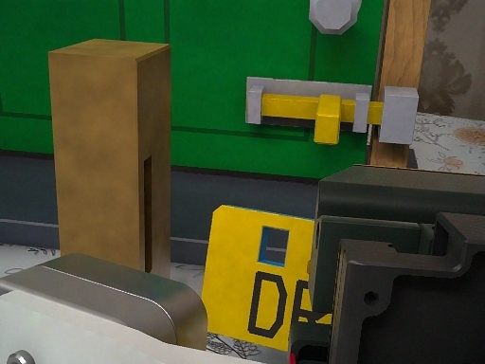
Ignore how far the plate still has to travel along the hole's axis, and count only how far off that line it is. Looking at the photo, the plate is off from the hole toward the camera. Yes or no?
No

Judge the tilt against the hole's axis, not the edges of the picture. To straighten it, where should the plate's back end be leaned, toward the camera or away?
It should be leaned away from the camera.

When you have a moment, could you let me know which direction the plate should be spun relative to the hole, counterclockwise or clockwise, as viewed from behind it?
Counterclockwise

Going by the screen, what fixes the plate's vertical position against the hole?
Bring it higher

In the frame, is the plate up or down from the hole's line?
It's down from the line in the frame.

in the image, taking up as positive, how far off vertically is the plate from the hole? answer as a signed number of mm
-14.0 mm

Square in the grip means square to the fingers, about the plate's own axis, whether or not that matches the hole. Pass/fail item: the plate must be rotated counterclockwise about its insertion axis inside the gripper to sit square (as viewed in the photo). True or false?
True

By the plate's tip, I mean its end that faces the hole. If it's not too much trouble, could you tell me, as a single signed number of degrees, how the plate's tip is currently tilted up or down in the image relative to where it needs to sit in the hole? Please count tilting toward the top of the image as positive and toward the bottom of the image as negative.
+4°

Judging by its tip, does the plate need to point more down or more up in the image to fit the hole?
down

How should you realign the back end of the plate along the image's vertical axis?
Tilt it up
